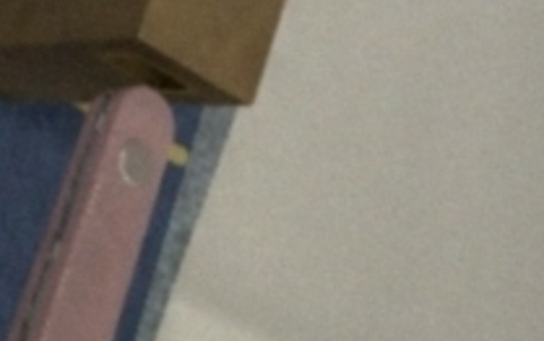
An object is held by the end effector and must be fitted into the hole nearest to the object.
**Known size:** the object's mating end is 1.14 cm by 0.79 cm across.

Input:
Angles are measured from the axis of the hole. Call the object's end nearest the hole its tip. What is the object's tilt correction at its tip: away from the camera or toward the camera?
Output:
The tip needs 11° toward the camera.
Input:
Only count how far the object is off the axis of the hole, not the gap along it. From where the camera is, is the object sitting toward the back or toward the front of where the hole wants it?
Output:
front
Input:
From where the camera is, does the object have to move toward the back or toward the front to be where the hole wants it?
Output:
back
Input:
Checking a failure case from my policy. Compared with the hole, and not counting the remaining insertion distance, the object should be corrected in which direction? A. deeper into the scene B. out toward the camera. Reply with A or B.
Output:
A
